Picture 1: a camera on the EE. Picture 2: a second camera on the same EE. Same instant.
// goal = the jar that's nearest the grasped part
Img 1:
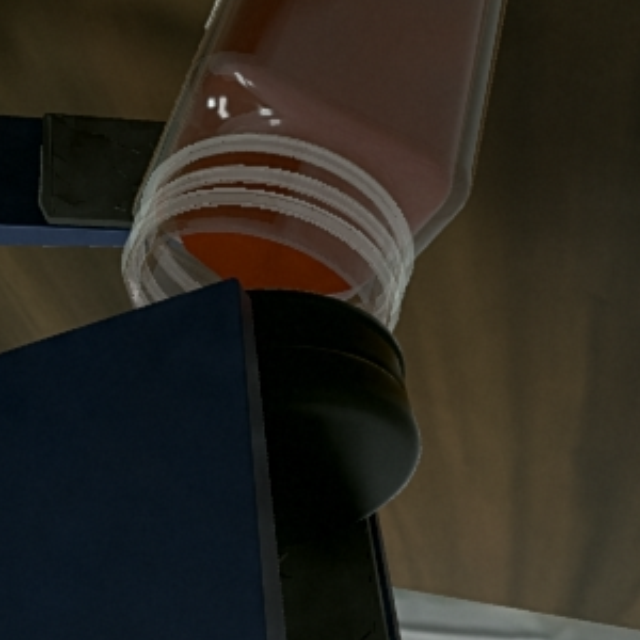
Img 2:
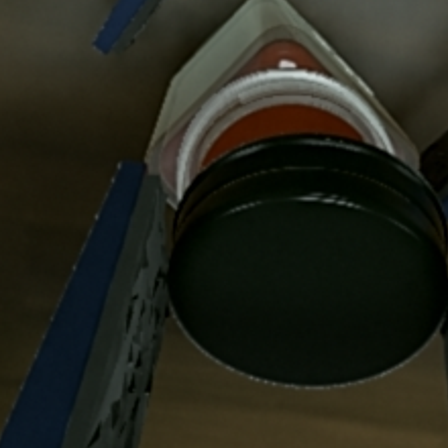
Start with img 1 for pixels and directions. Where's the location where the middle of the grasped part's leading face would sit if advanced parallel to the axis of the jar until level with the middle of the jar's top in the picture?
[261, 307]
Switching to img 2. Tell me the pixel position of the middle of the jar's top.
[289, 198]
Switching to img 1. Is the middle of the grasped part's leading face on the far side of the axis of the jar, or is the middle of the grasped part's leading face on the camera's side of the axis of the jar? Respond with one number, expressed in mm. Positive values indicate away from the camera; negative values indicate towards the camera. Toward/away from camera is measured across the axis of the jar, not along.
-3
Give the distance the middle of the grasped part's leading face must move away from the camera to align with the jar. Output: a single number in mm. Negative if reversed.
3
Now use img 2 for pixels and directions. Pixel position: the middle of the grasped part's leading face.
[308, 242]
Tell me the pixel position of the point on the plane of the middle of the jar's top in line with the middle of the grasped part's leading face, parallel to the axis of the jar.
[301, 213]
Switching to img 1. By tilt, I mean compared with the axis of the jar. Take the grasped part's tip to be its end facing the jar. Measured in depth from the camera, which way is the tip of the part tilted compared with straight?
Away from the camera
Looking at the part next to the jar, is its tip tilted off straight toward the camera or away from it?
Its tip is tilted off away from the camera.
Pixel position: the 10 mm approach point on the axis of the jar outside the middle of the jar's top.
[229, 379]
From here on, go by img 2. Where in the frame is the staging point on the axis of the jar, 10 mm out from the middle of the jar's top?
[294, 217]
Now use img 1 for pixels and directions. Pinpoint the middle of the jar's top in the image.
[249, 317]
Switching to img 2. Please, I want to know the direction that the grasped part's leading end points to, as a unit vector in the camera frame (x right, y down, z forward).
[0.08, -0.68, 0.72]
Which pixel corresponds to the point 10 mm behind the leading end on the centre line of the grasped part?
[306, 290]
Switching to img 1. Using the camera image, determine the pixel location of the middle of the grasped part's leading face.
[232, 399]
